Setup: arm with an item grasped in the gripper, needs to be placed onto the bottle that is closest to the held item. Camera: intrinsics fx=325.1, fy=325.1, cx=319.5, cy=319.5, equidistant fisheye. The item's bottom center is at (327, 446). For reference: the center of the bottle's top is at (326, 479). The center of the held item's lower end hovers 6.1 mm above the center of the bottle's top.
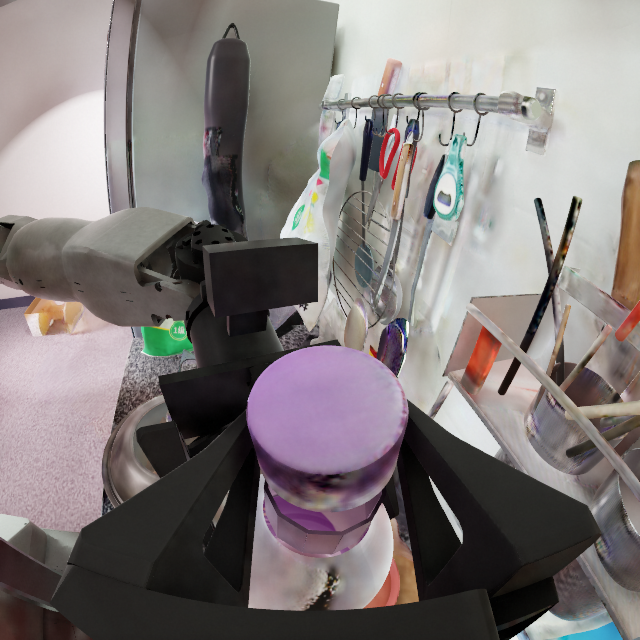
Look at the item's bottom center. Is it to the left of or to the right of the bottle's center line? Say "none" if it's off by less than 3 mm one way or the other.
none
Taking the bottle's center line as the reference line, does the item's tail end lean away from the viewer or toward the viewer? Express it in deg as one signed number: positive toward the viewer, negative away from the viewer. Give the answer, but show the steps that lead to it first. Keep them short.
Bottom at (327, 446)
20 mm back along its center line: (327, 415)
If it were straight, that would be at (335, 410)
The difference has a component of 6.3 px toward the viewer
At about 2.5 px/mm, that's 6.3 / 2.5 = 2.5 mm
Its tail end leans asin(2.5 / 20) = 7° that way, so its bottom points away from the viewer
So: +7
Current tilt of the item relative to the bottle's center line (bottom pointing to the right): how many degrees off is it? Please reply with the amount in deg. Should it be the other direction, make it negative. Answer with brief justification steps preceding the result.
Bottom at (327, 446)
20 mm back along its center line: (327, 415)
If it were straight, that would be at (335, 410)
The difference has a component of 6.8 px to the left
At about 3.32 px/mm, that's 6.8 / 3.32 = 2.0 mm
Its tail end leans asin(2.0 / 20) = 6° that way, so its bottom points to the right
So: +6
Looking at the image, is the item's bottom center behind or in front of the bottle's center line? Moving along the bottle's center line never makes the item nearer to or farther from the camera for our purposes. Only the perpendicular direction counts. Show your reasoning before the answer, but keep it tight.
Bottom at (327, 446), bottle at (326, 479)
Gap along the axis ≈ 6.1 mm
Pushed straight on, it lands at (325, 455)
Its miss has a component of 22.9 px away from the viewer
Scale that way ≈ 2.37 px/mm
Offset = 22.9 / 2.37 = 9.7 mm
So: Behind
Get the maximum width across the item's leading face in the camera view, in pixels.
140
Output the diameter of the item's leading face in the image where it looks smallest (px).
120
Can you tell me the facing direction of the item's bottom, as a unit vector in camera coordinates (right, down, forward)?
[0.02, 0.77, 0.64]
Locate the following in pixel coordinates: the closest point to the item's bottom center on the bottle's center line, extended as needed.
(328, 470)
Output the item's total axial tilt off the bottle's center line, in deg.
9
